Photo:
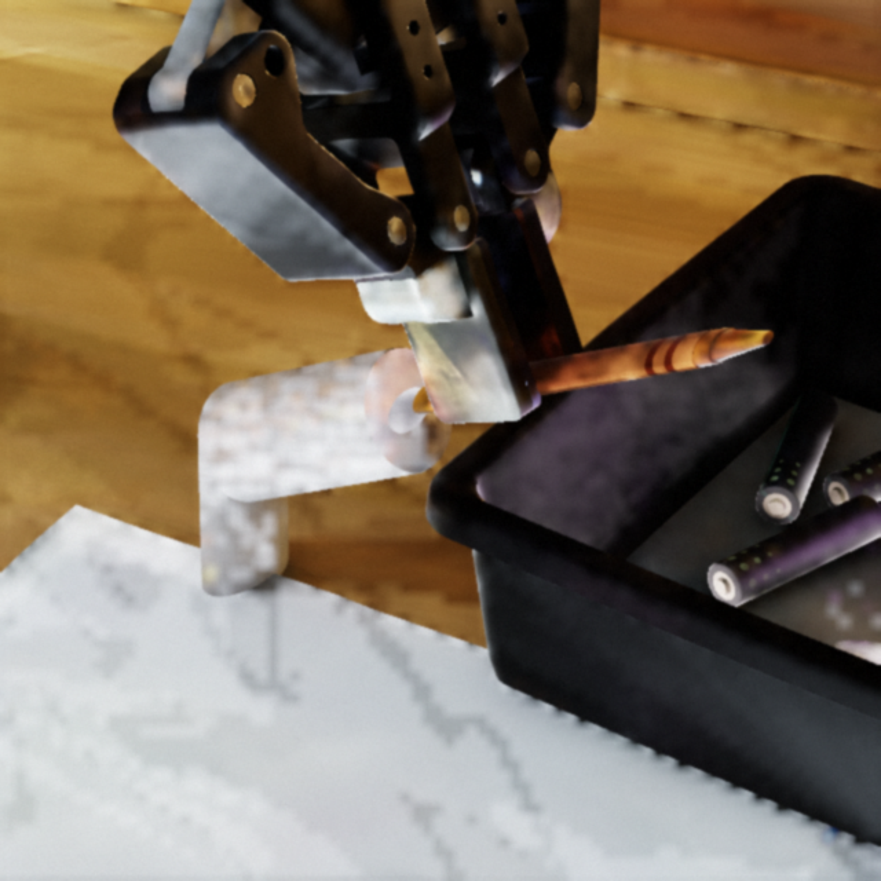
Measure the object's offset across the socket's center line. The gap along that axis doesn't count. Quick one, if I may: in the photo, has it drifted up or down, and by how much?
Up, 1.8 mm
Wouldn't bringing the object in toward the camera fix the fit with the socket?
Yes
